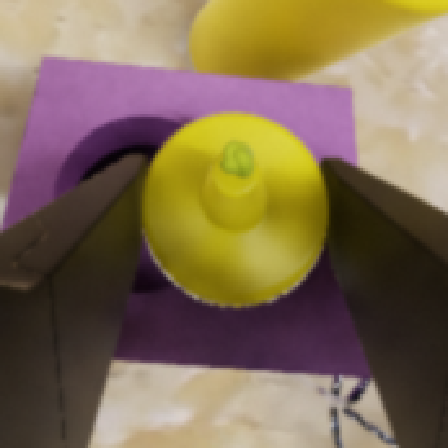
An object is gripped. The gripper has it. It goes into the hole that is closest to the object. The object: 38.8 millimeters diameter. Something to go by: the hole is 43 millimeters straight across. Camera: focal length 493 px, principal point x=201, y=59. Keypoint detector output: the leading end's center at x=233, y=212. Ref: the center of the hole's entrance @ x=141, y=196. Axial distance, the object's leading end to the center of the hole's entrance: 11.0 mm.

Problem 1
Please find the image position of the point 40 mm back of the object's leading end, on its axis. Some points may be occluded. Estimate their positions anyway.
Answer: x=236, y=166
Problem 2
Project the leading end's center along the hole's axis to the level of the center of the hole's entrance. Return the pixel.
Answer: x=226, y=220
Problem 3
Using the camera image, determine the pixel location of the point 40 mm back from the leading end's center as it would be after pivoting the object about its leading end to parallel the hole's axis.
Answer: x=273, y=163
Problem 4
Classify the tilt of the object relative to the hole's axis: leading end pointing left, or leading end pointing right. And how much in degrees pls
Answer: Right, 8 deg
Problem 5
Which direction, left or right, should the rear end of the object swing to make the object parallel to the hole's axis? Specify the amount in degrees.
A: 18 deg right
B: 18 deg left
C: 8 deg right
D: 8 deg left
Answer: C
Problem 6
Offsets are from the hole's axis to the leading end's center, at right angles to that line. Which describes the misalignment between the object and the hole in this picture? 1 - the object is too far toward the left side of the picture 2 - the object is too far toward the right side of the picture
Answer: 2
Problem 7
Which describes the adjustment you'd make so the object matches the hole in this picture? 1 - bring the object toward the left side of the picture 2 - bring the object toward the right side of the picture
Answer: 1
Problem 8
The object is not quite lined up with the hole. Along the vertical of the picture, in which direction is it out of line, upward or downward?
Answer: Downward
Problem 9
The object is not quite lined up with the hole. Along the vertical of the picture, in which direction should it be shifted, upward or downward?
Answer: Upward
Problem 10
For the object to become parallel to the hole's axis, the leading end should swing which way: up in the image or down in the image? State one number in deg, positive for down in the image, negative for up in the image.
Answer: 1
